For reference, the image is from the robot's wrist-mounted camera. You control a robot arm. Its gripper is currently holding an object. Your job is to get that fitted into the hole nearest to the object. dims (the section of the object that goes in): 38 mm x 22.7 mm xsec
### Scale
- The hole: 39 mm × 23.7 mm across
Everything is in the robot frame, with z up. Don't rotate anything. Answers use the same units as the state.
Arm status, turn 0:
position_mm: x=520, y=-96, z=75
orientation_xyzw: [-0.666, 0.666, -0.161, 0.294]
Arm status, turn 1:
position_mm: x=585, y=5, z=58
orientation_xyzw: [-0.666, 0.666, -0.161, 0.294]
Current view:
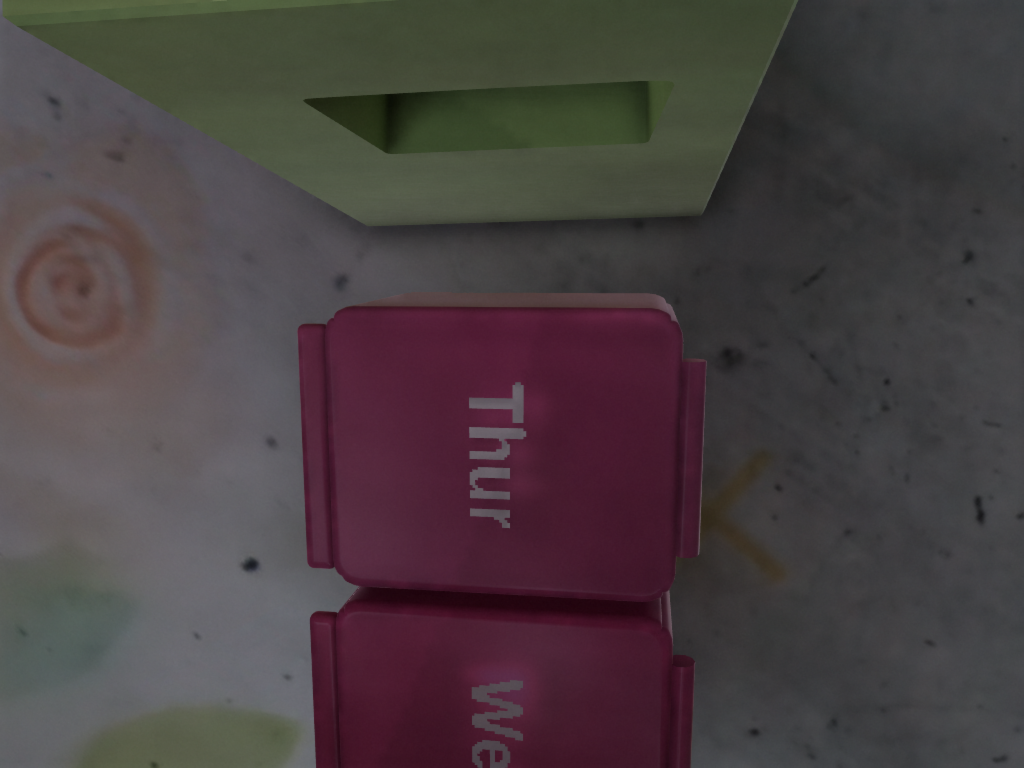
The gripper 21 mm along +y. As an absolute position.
x=585, y=26, z=58

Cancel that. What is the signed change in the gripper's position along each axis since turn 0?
x=65, y=101, z=-17

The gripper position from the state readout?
x=585, y=5, z=58

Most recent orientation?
[-0.666, 0.666, -0.161, 0.294]
